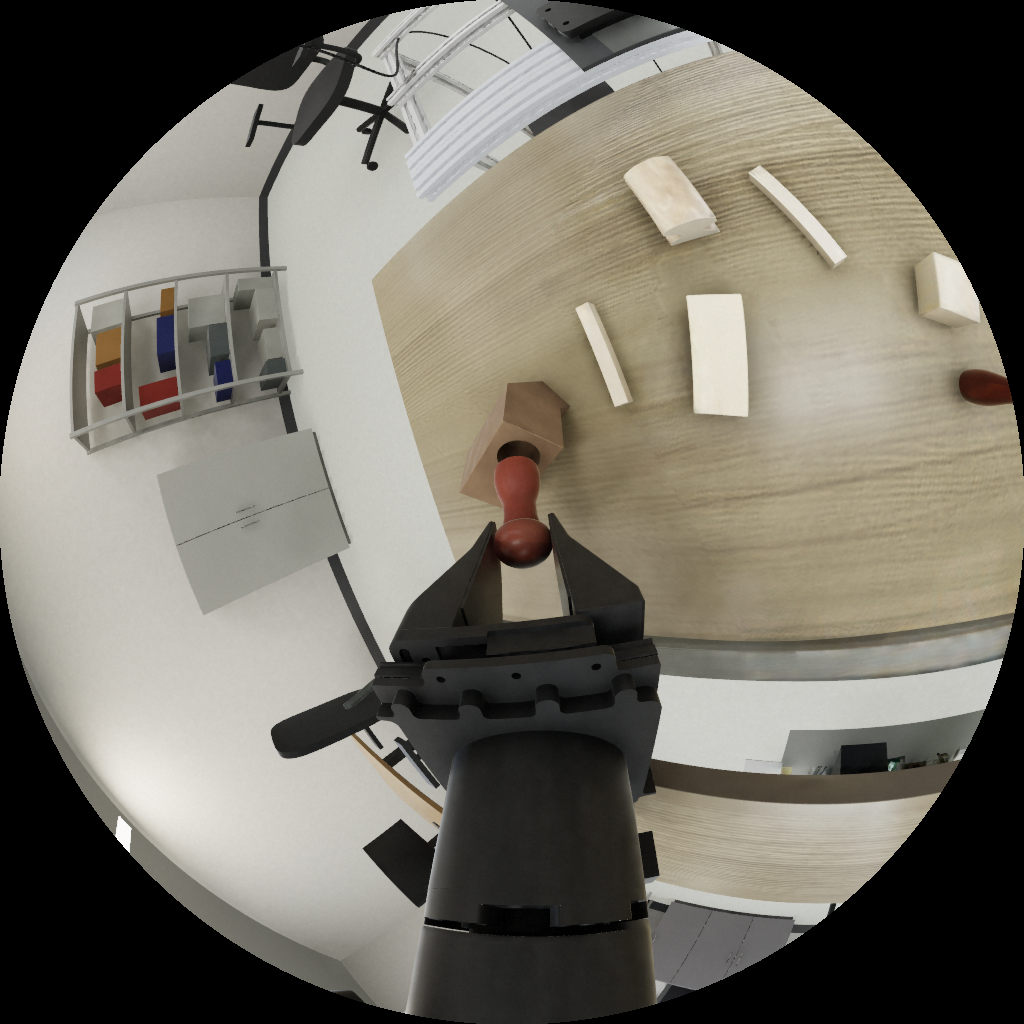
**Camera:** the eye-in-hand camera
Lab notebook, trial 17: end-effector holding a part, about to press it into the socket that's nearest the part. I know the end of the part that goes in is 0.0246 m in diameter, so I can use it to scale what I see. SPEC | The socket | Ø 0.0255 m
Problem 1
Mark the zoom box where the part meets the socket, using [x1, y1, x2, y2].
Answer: [420, 380, 630, 590]
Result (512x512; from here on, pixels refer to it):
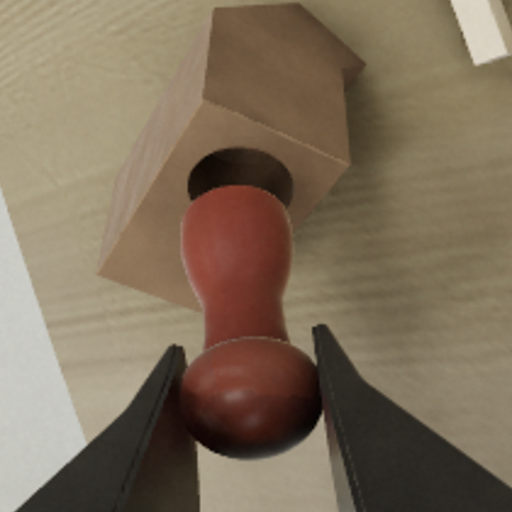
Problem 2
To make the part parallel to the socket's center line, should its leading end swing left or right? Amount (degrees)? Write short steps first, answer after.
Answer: Leading end at (235, 223)
50 mm back along its center line: (252, 411)
If it were straight, that would be at (223, 411)
The difference has a component of 28.7 px right
At about 5.39 px/mm, that's 28.7 / 5.39 = 5.3 mm
Its tail end leans asin(5.3 / 50) = 6° that way, so its leading end points left
Answer: Right, 6°
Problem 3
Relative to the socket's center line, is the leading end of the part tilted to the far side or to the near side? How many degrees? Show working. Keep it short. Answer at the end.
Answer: Leading end at (235, 223)
50 mm back along its center line: (252, 411)
If it were straight, that would be at (223, 411)
The difference has a component of 0.0 px to the near side
At about 2.98 px/mm, that's 0.0 / 2.98 = 0.0 mm
Its tail end leans asin(0.0 / 50) = 0° that way
Answer: 0°
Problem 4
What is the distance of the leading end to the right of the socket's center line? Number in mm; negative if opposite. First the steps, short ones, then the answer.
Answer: Leading end at (235, 223), socket at (240, 188)
Gap along the axis ≈ 15.9 mm
Pushed straight in, it lands at (237, 177)
Its miss has a component of 3.4 px left
Scale that way ≈ 4.22 px/mm
Offset = 3.4 / 4.22 = 0.8 mm
Answer: -0.8
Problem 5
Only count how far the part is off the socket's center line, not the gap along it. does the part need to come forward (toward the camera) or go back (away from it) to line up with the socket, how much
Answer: back, 3.6 mm
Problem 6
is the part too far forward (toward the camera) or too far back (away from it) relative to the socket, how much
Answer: too far forward, 3.6 mm
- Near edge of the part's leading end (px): (237, 182)
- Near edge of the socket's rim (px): (243, 147)
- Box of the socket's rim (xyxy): [187, 147, 294, 227]
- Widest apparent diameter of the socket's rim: 106 px
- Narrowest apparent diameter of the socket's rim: 79 px
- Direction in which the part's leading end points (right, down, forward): [-0.06, -0.77, 0.63]
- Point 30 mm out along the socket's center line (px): (235, 281)
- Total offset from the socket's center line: 3.7 mm
